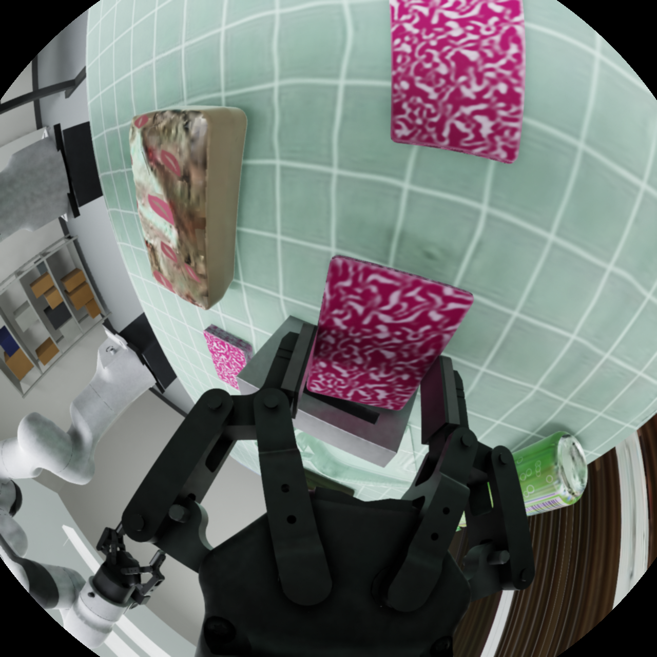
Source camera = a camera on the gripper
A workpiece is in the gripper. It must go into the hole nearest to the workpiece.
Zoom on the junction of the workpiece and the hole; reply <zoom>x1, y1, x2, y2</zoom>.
<zoom>180, 210, 470, 500</zoom>
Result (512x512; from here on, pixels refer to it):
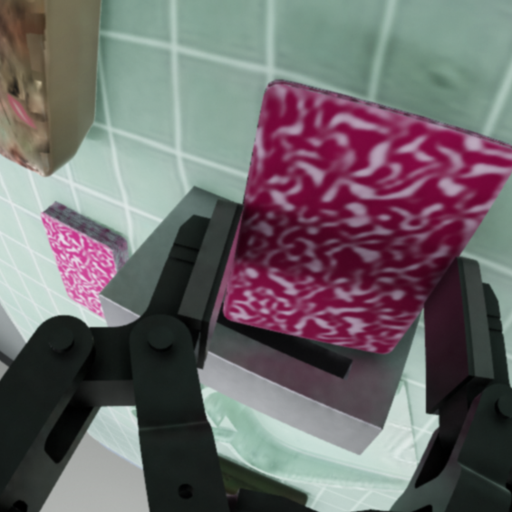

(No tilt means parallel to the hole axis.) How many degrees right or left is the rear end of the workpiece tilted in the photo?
4.1° right.

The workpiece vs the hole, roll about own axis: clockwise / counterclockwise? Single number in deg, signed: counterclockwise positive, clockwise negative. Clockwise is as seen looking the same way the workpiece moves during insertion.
15.5

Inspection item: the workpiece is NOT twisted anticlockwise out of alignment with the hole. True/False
False
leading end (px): (305, 337)
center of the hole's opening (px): (264, 332)
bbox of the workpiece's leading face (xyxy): [223, 315, 384, 356]
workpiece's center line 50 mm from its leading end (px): (350, 237)
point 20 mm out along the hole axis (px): (270, 299)
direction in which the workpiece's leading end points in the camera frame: [-0.16, 0.70, 0.69]
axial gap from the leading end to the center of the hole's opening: 3 mm
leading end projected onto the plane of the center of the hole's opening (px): (303, 341)
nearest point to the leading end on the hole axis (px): (264, 327)
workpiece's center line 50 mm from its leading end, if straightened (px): (336, 235)
